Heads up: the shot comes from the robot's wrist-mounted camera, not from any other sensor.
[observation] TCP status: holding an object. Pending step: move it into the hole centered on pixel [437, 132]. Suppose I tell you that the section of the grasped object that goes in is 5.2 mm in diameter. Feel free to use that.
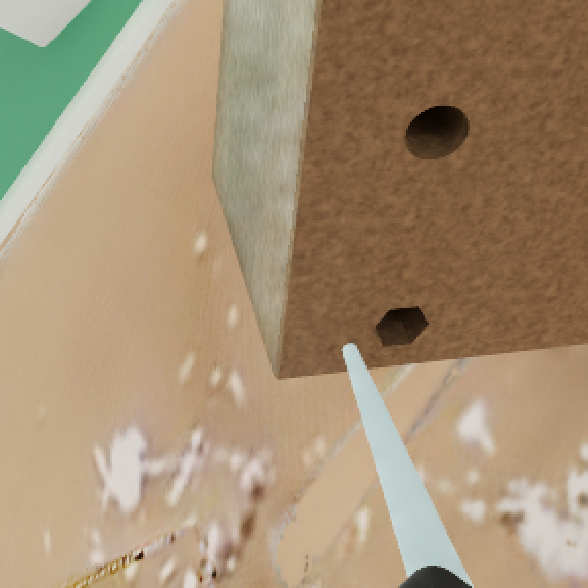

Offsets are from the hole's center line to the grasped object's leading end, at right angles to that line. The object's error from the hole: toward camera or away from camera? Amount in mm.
Away from camera, 8.5 mm.

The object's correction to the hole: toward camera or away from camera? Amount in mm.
Toward camera, 8.5 mm.

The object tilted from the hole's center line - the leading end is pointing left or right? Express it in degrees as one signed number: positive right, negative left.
-1
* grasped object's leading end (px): [349, 348]
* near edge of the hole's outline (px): [428, 108]
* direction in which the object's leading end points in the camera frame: [-0.30, -0.65, 0.70]
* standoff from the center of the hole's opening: 14.3 mm
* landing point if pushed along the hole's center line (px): [314, 252]
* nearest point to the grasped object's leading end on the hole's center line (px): [482, 225]
